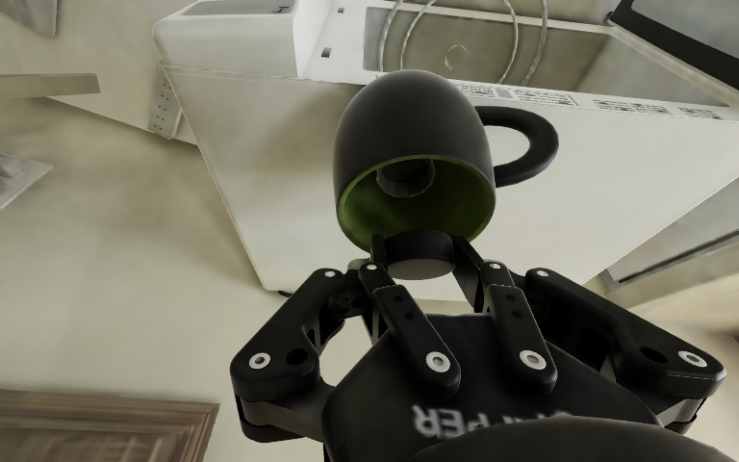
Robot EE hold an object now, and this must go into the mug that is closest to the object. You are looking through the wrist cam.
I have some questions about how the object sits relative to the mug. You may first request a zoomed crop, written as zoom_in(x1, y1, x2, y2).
zoom_in(280, 110, 580, 410)
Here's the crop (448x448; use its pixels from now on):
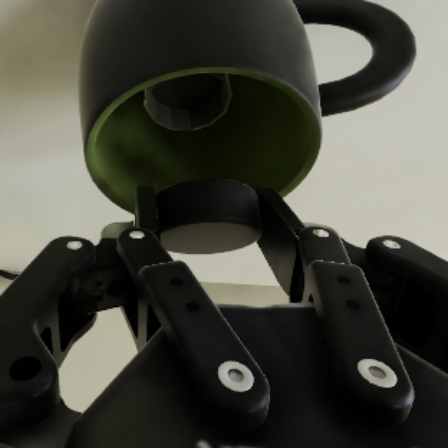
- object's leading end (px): x=202, y=200
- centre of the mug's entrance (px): x=199, y=162
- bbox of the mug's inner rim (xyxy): [92, 73, 312, 221]
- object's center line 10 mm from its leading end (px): x=204, y=223
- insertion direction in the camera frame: [0.02, -0.77, 0.63]
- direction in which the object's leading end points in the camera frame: [0.00, -0.90, 0.44]
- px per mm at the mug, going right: 2.6
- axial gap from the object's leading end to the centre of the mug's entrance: 5.7 mm
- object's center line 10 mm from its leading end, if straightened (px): x=204, y=220
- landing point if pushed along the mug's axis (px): x=201, y=189

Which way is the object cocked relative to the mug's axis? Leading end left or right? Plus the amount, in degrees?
1.2° right

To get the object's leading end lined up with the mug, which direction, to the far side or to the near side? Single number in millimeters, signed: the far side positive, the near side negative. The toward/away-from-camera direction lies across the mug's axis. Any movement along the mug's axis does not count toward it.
-17.2

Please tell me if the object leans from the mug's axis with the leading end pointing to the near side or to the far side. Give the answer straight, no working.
near side

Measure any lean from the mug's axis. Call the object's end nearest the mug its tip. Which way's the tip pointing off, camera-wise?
Toward the camera.
